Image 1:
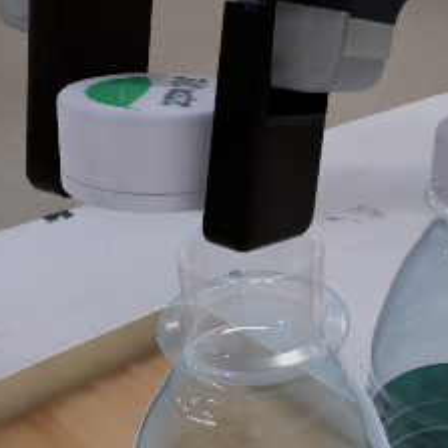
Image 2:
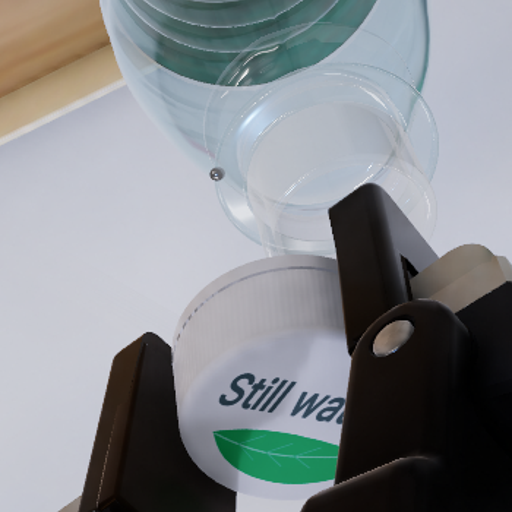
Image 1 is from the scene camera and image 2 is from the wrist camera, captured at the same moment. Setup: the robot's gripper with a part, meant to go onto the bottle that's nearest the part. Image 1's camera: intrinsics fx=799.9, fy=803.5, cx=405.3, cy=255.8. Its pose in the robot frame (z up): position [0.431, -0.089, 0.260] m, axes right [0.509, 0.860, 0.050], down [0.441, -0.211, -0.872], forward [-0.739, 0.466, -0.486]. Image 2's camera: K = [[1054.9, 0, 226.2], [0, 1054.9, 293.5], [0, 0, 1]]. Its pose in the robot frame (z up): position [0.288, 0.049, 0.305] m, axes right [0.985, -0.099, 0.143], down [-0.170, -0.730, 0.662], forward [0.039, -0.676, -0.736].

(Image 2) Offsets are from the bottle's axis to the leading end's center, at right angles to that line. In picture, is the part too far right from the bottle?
No

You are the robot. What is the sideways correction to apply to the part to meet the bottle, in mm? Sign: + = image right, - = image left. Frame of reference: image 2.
+13.4 mm

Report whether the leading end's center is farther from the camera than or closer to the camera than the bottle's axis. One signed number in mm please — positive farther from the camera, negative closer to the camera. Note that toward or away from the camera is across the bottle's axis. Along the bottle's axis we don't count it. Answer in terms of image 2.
8.6

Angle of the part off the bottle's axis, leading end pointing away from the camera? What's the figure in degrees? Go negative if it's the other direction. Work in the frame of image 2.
4.5

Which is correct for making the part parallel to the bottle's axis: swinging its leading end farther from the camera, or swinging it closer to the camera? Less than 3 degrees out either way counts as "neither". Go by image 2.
closer
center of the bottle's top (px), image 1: (251, 245)
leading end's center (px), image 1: (164, 179)
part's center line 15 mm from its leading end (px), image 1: (160, 93)
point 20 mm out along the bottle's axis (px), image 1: (246, 136)
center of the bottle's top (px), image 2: (351, 230)
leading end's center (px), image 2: (287, 346)
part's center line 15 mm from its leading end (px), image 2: (300, 422)
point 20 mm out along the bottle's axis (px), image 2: (387, 327)
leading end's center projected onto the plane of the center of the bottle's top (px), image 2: (275, 300)
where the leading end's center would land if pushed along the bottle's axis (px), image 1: (170, 229)

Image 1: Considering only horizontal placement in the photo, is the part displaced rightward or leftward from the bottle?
It's displaced leftward.

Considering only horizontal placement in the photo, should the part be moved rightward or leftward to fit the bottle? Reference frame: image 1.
It should be moved rightward.
